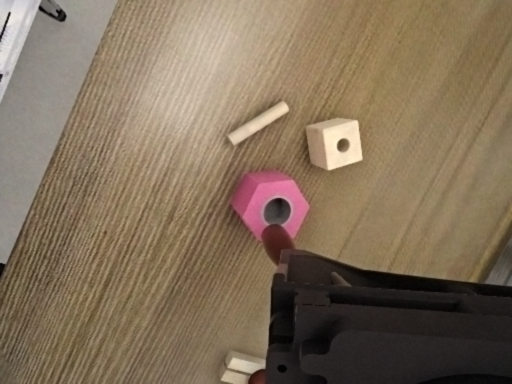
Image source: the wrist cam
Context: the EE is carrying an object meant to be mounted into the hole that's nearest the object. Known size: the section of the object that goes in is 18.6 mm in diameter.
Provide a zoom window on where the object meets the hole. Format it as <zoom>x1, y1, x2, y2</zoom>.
<zoom>210, 170, 330, 290</zoom>
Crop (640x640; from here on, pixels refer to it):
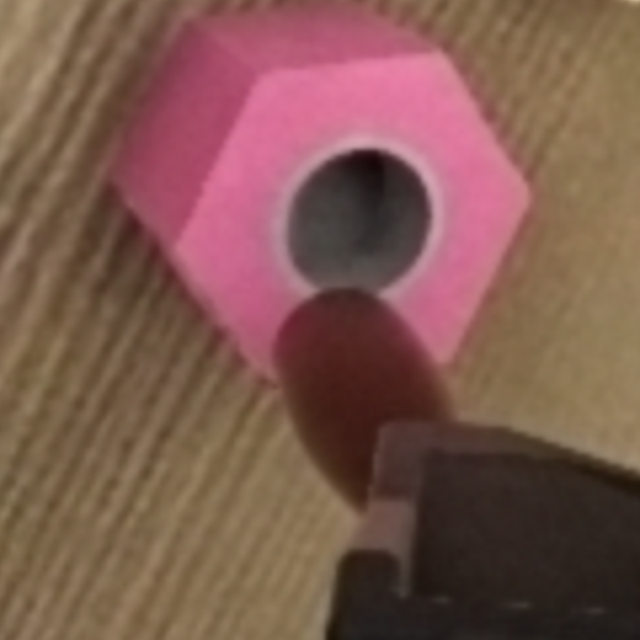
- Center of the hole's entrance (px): (359, 223)
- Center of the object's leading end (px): (340, 352)
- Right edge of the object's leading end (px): (409, 348)
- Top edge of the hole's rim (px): (360, 148)
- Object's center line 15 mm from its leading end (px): (364, 400)
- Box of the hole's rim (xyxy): [286, 149, 431, 297]
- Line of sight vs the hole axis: 28°
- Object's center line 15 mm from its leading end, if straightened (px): (385, 398)
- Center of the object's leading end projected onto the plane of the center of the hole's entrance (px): (305, 316)
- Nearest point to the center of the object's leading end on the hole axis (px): (396, 255)
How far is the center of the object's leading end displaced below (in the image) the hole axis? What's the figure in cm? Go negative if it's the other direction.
1.18
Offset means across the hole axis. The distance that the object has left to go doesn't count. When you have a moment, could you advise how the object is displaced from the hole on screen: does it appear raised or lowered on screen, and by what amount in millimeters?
Lowered, 11.8 mm
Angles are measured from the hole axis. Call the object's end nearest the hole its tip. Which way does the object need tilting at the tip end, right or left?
Left
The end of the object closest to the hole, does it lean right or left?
It leans right.
